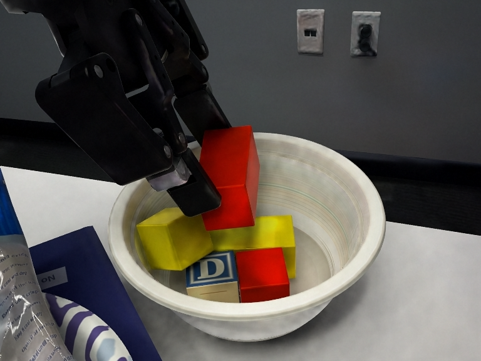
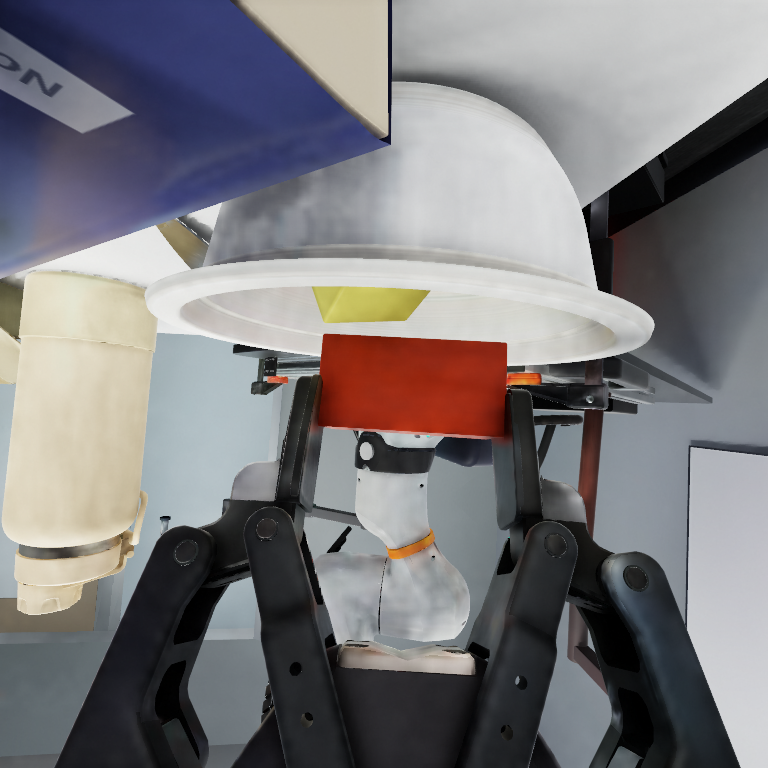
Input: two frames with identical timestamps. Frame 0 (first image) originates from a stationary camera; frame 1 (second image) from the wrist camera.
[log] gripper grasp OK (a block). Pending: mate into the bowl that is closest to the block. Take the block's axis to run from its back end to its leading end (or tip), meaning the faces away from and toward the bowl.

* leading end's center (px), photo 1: [234, 196]
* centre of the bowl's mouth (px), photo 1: [245, 207]
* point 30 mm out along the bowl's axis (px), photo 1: [242, 165]
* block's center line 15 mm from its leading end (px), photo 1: [230, 175]
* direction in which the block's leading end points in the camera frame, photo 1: [0.16, 0.78, 0.60]
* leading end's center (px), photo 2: [413, 346]
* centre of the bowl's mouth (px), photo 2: [394, 340]
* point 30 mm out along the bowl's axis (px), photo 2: [388, 424]
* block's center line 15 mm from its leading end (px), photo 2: [410, 390]
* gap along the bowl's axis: 2.8 mm
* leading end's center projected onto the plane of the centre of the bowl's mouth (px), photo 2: [413, 338]
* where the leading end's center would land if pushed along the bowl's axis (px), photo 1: [235, 199]
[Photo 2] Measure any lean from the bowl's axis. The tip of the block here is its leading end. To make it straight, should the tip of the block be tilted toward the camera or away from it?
The tip should be tilted 5° toward the camera.
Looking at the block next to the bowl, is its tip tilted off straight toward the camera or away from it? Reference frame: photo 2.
Its tip is tilted off away from the camera.
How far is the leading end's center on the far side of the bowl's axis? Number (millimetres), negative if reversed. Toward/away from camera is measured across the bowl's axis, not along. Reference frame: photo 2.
-6.4
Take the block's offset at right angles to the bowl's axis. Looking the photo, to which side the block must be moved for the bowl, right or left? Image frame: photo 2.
Left
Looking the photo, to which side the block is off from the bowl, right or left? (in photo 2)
Right
